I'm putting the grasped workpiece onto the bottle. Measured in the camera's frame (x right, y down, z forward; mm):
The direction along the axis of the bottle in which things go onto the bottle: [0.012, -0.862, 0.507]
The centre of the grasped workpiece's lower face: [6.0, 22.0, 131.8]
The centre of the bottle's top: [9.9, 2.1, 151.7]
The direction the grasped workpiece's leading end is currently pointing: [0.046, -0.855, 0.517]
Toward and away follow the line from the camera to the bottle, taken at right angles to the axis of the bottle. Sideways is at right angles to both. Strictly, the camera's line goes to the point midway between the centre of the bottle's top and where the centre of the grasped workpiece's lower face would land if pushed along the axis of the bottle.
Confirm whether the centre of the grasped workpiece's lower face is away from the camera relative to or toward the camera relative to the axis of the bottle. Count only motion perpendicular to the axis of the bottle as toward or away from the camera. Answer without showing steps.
Toward
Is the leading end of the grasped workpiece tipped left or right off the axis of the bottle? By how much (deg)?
Right, 1.9 degrees
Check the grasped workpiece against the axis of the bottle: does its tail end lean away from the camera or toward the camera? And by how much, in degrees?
Toward, 0.8 degrees
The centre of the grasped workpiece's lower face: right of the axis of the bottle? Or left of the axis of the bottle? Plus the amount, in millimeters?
Left, 3.2 mm
